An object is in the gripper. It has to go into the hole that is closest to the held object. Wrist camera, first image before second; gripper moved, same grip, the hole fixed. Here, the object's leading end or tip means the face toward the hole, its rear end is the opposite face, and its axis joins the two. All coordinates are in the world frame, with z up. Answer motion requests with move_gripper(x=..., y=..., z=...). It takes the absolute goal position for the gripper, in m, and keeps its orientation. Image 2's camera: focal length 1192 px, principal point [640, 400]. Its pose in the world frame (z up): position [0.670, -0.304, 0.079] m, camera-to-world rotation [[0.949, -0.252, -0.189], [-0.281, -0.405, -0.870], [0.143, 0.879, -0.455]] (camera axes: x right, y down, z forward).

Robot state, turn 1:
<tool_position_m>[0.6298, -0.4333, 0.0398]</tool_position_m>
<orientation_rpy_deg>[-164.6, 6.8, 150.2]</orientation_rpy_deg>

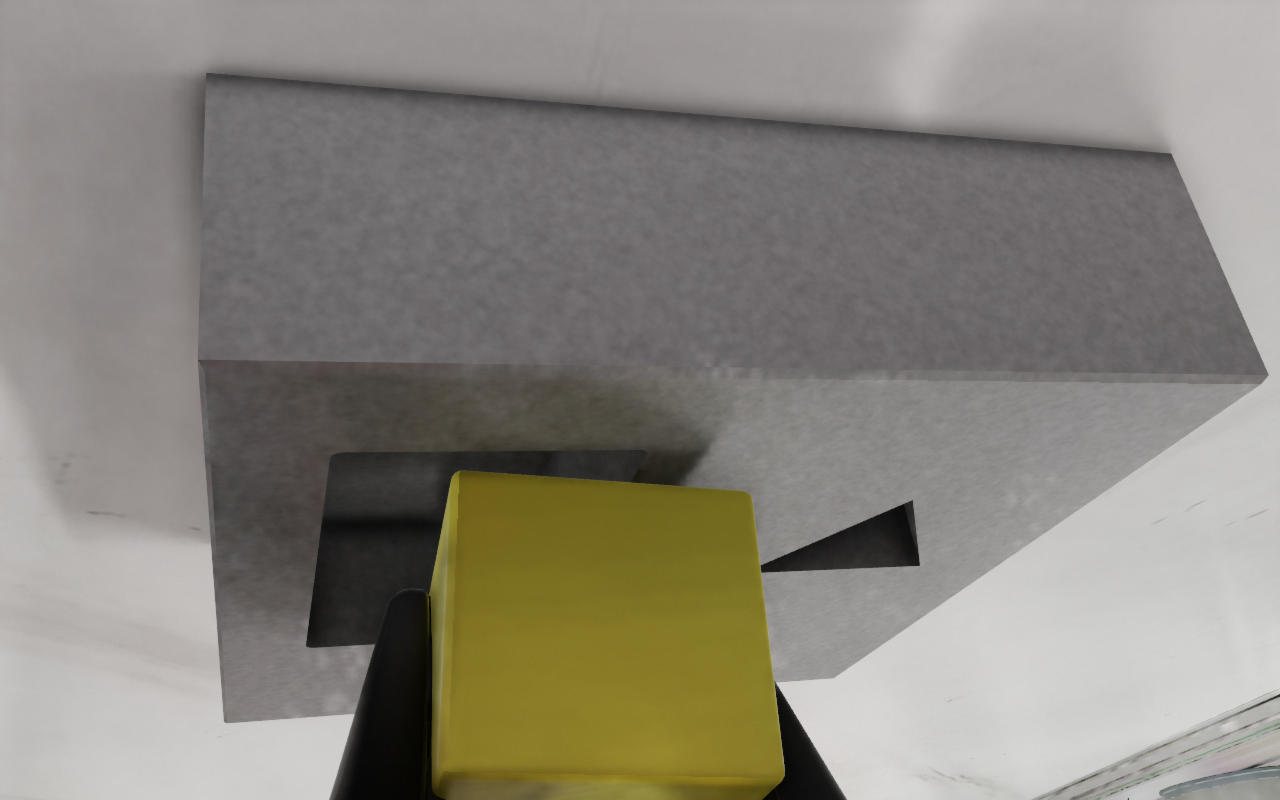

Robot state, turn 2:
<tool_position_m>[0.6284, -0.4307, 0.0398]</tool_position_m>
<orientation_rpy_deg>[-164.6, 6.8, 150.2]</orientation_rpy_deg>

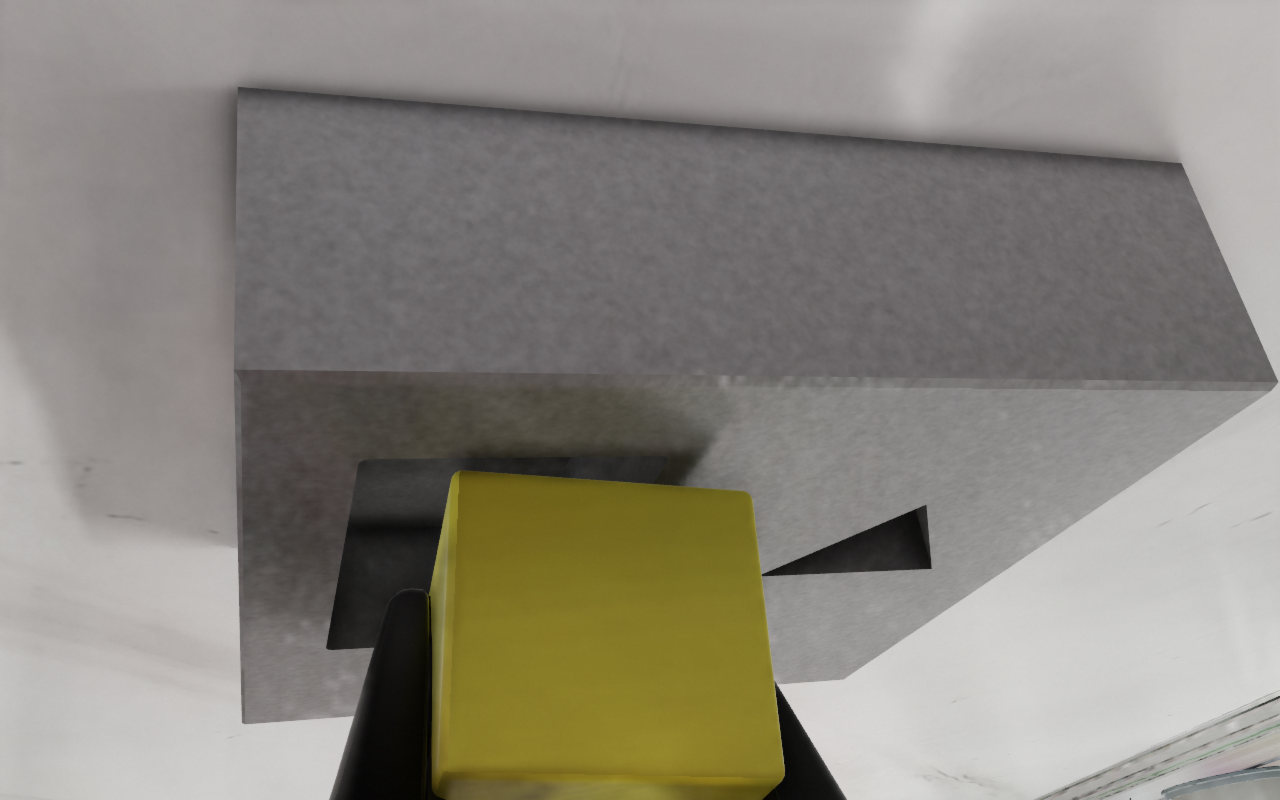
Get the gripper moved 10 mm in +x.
move_gripper(x=0.6384, y=-0.4307, z=0.0398)
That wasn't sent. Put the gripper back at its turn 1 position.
move_gripper(x=0.6298, y=-0.4333, z=0.0398)
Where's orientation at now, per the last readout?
[-164.6, 6.8, 150.2]
